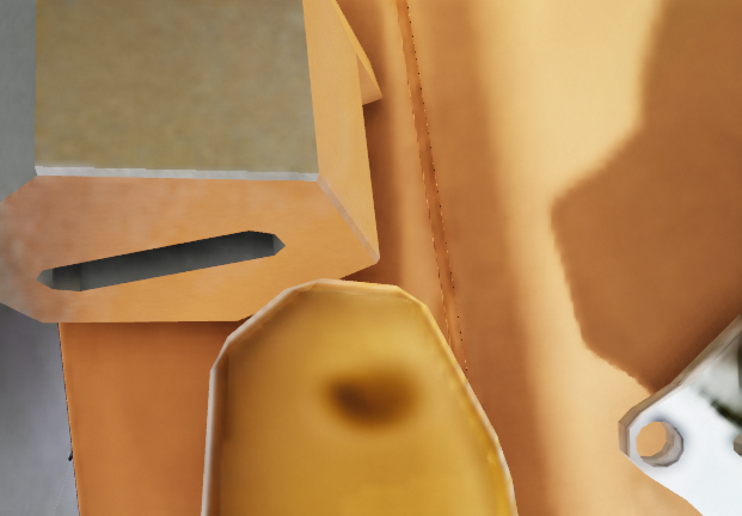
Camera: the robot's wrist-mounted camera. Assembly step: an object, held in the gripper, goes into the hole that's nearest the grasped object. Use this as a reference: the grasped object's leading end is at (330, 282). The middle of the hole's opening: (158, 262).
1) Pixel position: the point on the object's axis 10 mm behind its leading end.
(343, 387)

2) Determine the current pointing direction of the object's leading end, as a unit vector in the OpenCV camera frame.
[-0.10, -0.93, 0.35]

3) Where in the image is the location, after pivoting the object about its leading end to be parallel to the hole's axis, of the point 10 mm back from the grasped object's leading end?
(341, 387)

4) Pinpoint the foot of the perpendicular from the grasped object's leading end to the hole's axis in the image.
(160, 327)

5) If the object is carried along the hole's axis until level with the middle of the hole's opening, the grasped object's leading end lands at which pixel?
(324, 212)

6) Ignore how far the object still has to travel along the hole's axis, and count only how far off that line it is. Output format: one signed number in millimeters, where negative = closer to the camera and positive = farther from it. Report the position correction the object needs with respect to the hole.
10.9

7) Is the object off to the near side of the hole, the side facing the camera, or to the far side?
near

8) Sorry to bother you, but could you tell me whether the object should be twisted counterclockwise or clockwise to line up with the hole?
Counterclockwise

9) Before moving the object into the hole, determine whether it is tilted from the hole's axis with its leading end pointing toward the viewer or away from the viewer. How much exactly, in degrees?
away, 0.1 deg
